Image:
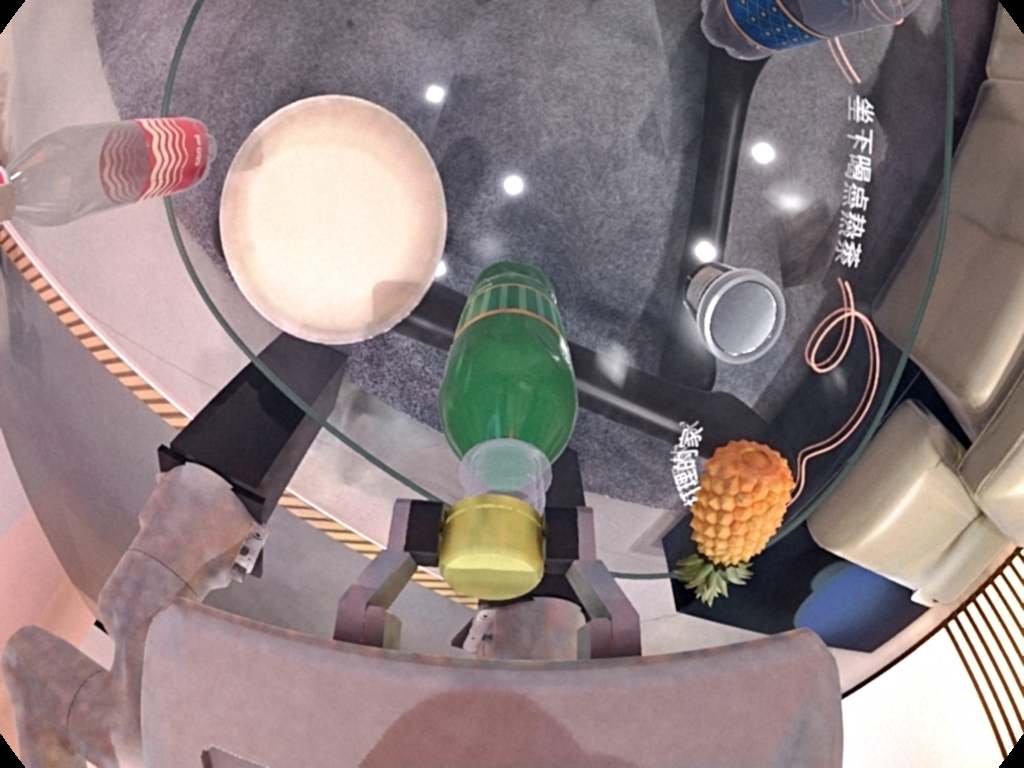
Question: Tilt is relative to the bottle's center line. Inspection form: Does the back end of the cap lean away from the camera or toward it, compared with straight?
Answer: The back end leans 4° away from the camera.

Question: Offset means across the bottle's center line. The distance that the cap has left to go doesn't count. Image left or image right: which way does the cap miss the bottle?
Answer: Image left

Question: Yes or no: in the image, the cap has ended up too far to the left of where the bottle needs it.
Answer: Yes

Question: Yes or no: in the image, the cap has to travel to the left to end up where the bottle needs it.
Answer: No
